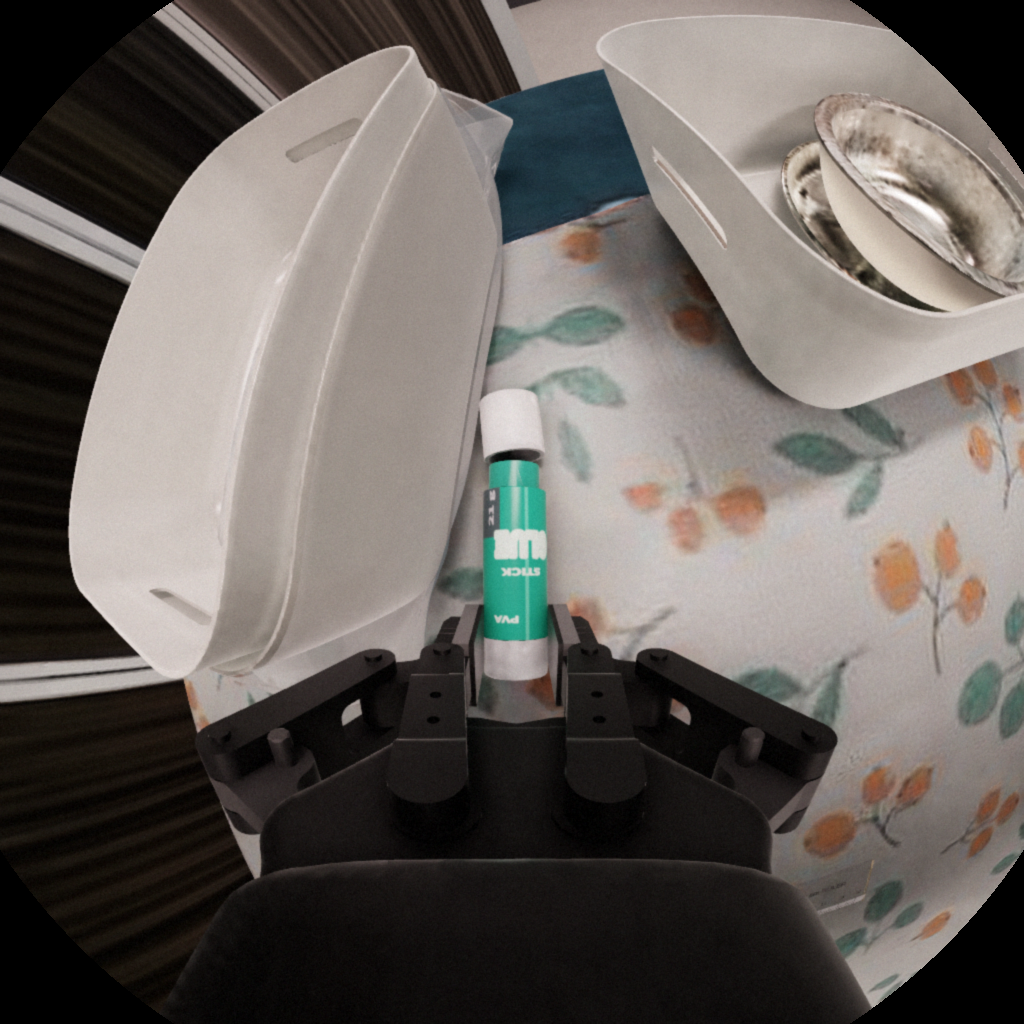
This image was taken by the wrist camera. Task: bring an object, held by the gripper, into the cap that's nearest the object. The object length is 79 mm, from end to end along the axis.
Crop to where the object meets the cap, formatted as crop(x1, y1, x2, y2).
crop(390, 390, 650, 650)
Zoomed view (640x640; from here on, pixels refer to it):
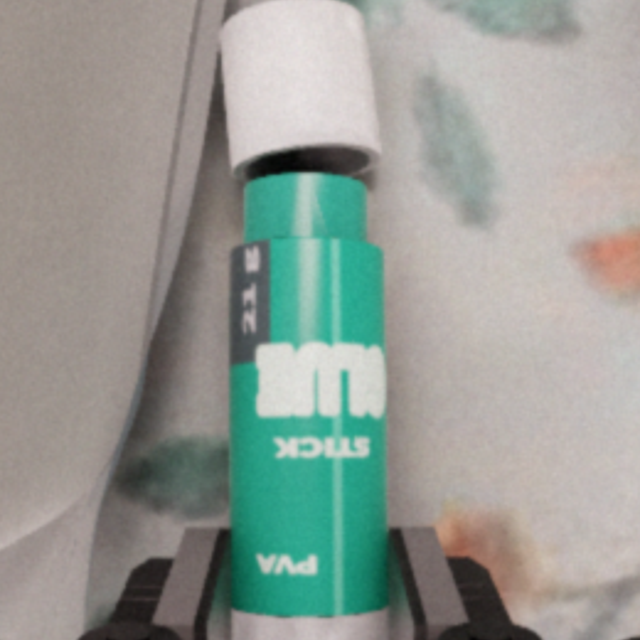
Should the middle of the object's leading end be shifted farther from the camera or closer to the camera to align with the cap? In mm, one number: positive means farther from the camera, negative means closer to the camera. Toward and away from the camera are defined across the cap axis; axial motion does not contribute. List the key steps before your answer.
Leading end at (305, 188), cap at (307, 166)
Gap along the axis ≈ 4.0 mm
Pushed straight in, it lands at (303, 163)
Its miss has a component of 3.1 px closer to the camera
Scale that way ≈ 1.69 px/mm
Offset = 3.1 / 1.69 = 1.8 mm
So: 1.8
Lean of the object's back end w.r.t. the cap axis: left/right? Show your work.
Leading end at (305, 188)
50 mm back along its center line: (308, 510)
If it were straight, that would be at (339, 508)
The difference has a component of 31.2 px left
At about 6.59 px/mm, that's 31.2 / 6.59 = 4.7 mm
Its back end leans asin(4.7 / 50) = 5° that way, so its leading end points right
So: left
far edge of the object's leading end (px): (307, 203)
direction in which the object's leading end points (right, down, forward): [-0.01, -0.99, 0.15]
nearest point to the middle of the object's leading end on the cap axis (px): (309, 191)
